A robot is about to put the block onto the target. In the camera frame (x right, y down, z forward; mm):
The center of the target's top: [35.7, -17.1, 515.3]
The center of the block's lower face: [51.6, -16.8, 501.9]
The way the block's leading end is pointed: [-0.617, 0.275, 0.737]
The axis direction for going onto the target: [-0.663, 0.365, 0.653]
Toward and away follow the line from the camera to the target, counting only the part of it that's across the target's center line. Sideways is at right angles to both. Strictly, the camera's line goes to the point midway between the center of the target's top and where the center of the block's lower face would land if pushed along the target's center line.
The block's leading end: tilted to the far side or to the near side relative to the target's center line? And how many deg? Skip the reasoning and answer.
Far side, 6.8°

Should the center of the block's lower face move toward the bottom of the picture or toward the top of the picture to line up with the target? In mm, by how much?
Up, 7.9 mm

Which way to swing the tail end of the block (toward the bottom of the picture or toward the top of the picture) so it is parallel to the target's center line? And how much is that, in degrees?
Up, 3.3°
